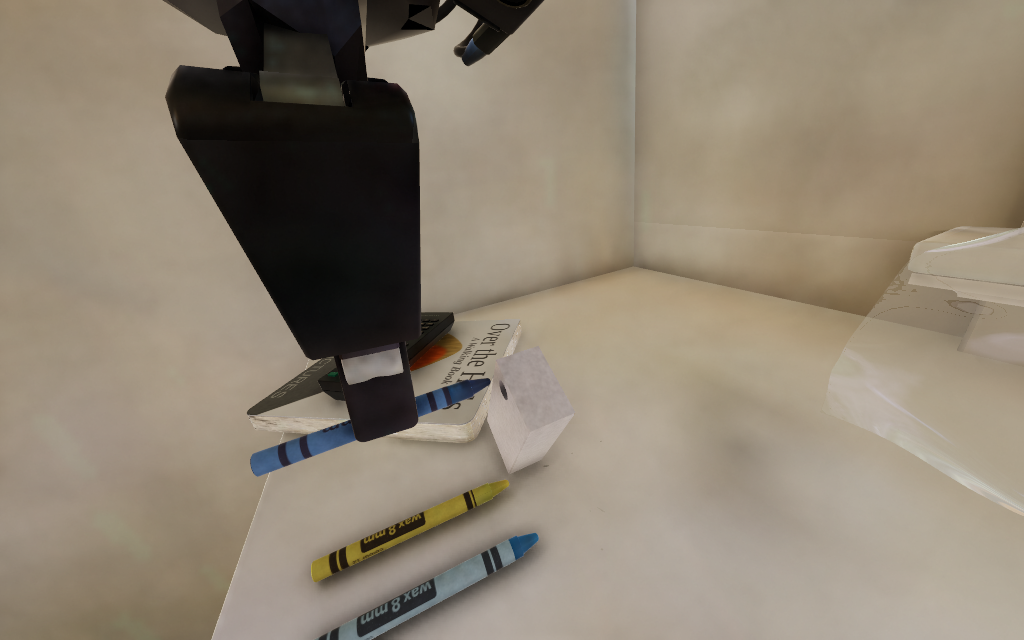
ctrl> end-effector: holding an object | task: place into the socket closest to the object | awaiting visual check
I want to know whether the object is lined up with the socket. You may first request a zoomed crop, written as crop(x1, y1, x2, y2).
crop(430, 300, 540, 410)
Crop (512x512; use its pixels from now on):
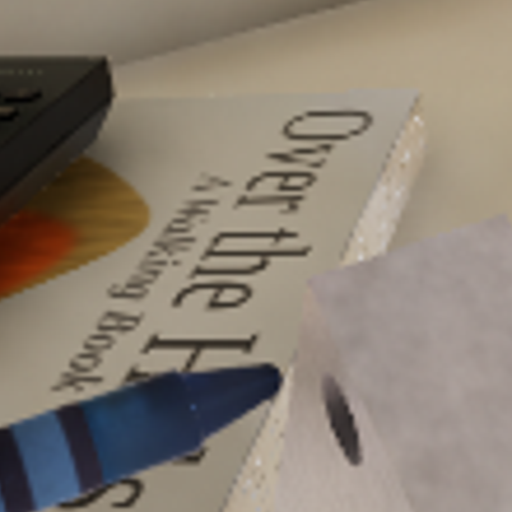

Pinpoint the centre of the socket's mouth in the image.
(341, 419)

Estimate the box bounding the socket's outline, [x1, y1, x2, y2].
[321, 372, 361, 467]

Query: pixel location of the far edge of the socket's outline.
(330, 422)

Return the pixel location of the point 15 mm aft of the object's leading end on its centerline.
(125, 431)

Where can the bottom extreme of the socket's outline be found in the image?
(357, 467)

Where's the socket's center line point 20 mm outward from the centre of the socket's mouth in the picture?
(131, 496)

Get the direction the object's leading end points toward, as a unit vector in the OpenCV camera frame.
[0.90, -0.27, 0.34]

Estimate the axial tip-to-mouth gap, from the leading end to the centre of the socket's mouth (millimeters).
4

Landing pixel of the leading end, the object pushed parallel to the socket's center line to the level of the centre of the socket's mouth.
(318, 362)

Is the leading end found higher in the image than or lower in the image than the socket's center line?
higher
